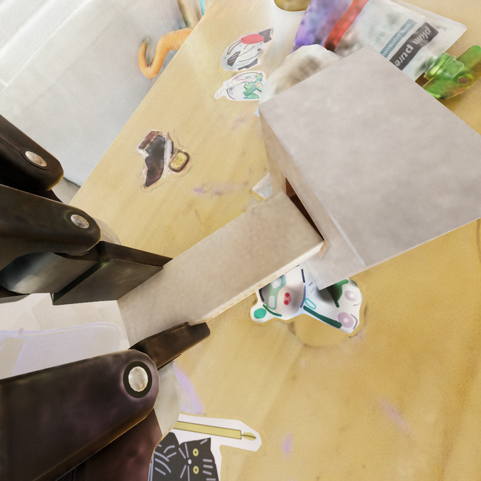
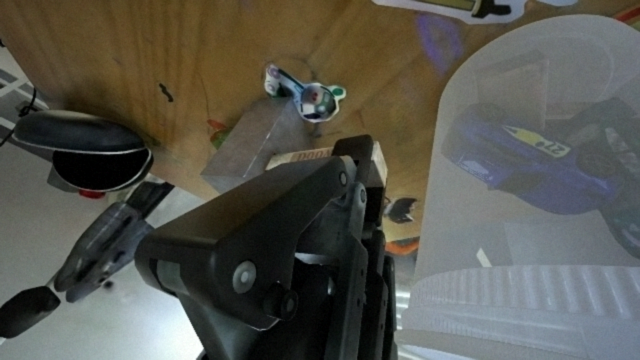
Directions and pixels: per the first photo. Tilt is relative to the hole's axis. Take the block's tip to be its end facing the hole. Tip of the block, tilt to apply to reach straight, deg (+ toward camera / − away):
2°

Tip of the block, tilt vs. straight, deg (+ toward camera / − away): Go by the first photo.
-2°

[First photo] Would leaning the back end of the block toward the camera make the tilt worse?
Yes

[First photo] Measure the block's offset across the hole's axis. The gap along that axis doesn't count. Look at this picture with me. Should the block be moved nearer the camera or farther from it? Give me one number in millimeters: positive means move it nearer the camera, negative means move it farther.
-2.0 mm

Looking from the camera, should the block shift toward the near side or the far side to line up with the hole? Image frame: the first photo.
Far side

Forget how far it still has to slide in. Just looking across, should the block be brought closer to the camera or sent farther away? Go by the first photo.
farther away

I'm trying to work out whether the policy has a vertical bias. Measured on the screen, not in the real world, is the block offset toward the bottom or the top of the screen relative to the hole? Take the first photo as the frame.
Bottom

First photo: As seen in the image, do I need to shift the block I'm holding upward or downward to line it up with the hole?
upward

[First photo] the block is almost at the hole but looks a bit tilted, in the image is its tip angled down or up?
its tip is angled up.

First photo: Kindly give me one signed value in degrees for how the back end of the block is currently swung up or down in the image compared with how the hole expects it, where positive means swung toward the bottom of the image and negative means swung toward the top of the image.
+7°
